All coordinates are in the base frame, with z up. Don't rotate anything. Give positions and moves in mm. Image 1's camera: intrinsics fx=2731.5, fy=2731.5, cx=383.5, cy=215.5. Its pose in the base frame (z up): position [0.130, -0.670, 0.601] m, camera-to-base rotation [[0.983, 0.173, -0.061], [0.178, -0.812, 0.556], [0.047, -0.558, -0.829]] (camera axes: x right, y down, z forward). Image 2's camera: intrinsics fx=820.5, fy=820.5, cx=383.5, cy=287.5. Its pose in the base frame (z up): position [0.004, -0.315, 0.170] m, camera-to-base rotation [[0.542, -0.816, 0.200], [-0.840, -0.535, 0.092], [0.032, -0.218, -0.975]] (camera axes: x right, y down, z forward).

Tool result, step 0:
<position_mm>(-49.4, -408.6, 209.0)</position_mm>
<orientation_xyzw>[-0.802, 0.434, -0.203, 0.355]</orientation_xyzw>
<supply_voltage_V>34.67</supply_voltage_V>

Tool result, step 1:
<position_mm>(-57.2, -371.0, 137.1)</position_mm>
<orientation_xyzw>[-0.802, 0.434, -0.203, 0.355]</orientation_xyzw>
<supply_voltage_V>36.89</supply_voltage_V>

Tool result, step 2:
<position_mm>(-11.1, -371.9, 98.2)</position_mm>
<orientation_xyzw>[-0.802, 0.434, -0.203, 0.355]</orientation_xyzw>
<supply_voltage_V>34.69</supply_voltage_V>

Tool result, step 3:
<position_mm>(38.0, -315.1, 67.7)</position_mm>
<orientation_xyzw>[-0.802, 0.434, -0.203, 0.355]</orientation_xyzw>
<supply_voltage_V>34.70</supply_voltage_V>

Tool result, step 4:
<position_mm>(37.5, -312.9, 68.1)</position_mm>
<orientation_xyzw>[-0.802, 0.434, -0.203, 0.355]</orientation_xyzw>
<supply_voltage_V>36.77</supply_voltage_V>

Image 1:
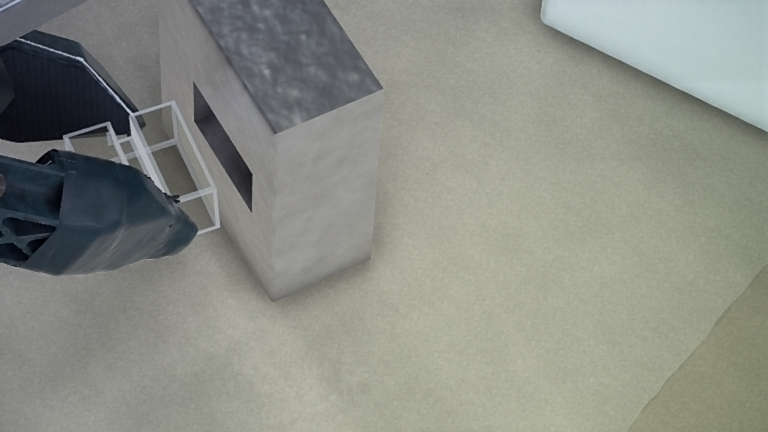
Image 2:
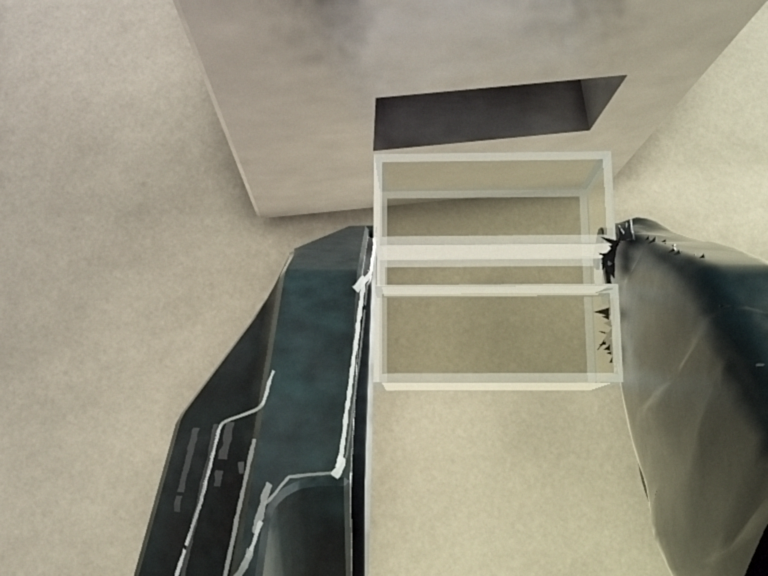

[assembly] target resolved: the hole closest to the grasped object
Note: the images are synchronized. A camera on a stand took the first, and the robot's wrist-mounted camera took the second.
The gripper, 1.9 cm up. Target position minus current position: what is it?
(0.0, 0.0, 19.0)
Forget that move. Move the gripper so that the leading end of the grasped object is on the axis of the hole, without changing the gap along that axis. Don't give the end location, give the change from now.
(0.6, -0.7, 3.8)
